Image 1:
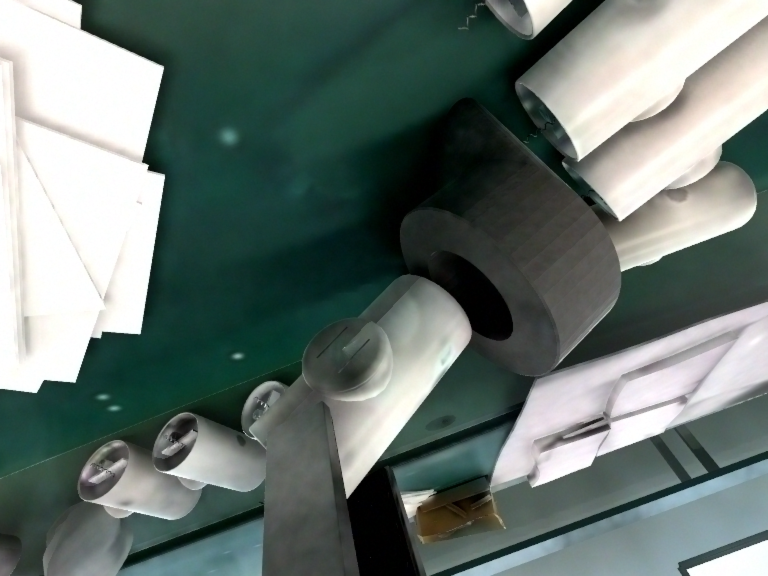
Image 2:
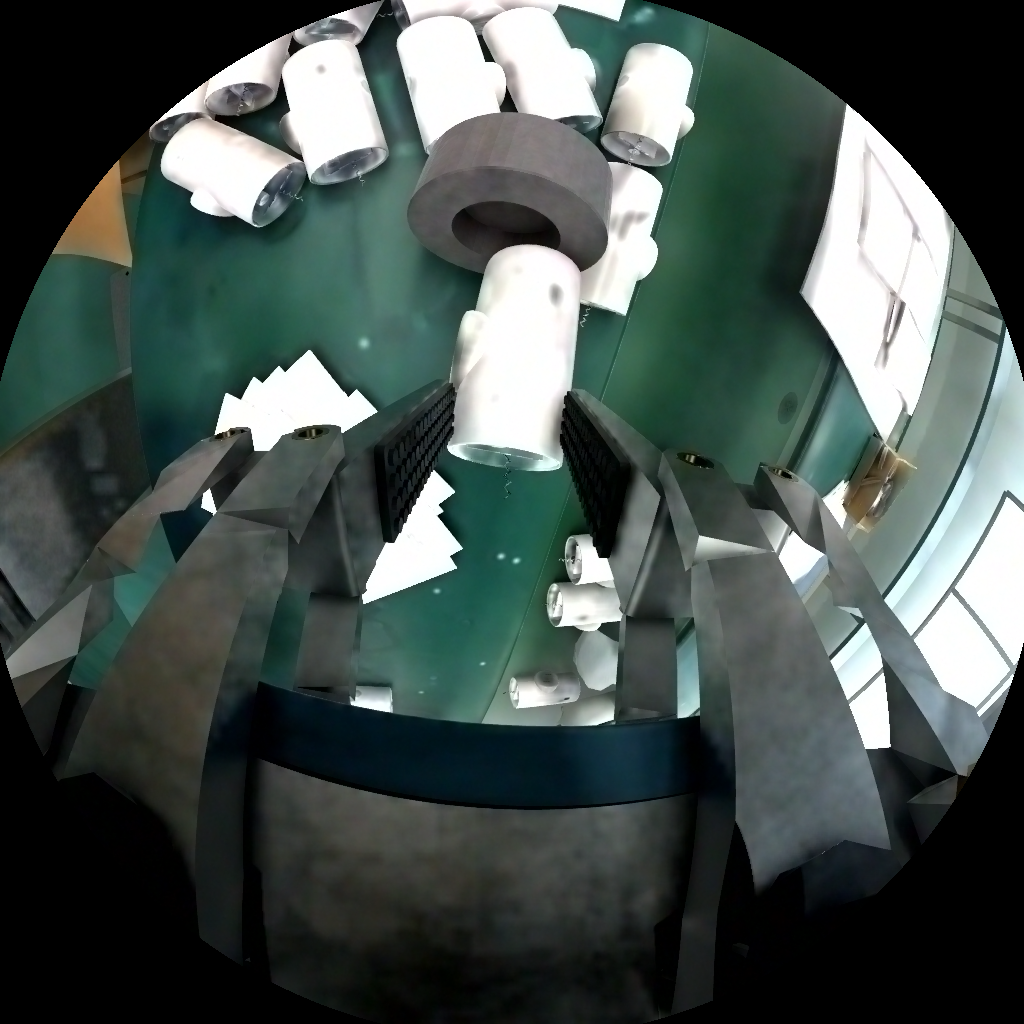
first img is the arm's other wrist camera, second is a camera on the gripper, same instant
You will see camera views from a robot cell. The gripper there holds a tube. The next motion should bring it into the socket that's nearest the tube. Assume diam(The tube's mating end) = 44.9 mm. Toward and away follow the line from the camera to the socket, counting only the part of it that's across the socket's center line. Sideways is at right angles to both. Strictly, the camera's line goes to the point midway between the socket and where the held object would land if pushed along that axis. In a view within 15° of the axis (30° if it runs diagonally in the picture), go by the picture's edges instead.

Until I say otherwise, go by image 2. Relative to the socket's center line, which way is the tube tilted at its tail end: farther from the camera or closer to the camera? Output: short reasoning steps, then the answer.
Leading end at (534, 273)
50 mm back along its center line: (519, 362)
If it were straight, that would be at (516, 369)
The difference has a component of 5.5 px closer to the camera
At about 0.61 px/mm, that's 5.5 / 0.61 = 9.0 mm
Its tail end leans asin(9.0 / 50) = 10° that way, so its leading end points farther from the camera
Final answer: Closer
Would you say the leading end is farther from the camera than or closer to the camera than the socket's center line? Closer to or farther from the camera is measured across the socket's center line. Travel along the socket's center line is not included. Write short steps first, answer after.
Image 2: leading end at (534, 273), socket at (505, 234)
Image 1: leading end at (433, 308), socket at (467, 296)
Let g be the gap along the axis, d the offset away from image 2's camera, and s the offset to the right in image 2
s ≈ 15.8 mm
In image 2 it looks 16.0 mm out along the axis: 0.82 g + 0.57 d - 0.03 s = 16.0
In image 1 it looks -6.3 mm across the axis (down is positive): -0.74 d + 0.67 s = -6.3
Solving: g = 4.2 mm, d = 22.8 mm
Final answer: Farther
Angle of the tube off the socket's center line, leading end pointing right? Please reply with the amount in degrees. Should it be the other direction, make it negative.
0
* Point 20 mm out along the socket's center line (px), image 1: (432, 326)
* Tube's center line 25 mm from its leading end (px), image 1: (400, 345)
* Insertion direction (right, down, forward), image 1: [0.75, -0.59, 0.29]
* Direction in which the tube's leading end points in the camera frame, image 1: [0.64, -0.65, 0.42]
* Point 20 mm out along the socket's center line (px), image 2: (496, 272)
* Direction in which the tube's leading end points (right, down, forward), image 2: [0.15, -0.99, 0.05]
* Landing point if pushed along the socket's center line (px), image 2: (535, 265)
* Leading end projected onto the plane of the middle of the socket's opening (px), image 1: (440, 302)
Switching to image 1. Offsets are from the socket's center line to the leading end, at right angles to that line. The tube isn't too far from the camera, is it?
Yes, it is.
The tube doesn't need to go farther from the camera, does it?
No, it doesn't.
